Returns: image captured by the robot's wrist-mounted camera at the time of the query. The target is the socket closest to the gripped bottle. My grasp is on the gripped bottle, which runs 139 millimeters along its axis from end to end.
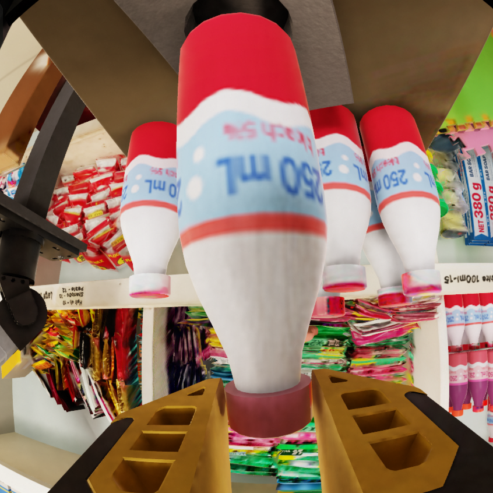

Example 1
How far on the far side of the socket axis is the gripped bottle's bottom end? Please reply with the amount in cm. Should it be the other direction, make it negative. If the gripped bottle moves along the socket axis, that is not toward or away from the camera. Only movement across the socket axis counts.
0.4
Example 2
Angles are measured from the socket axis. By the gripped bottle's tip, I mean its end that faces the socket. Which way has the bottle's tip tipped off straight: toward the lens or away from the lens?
Toward the lens, by 10°.
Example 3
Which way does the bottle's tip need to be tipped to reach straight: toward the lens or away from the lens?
Away from the lens, by 10°.
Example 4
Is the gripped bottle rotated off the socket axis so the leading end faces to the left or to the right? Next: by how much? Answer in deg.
6° left
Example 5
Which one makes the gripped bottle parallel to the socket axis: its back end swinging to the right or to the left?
left
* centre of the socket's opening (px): (238, 31)
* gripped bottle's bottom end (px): (237, 51)
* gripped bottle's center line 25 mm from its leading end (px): (241, 93)
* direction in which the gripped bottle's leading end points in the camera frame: [-0.09, -1.00, 0.01]
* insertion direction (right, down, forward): [-0.01, -0.98, 0.20]
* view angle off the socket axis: 26°
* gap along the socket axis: 1.3 cm
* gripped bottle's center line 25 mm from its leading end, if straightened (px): (234, 84)
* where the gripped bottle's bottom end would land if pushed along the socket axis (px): (238, 38)
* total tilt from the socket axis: 12°
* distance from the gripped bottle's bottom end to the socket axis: 0.4 cm
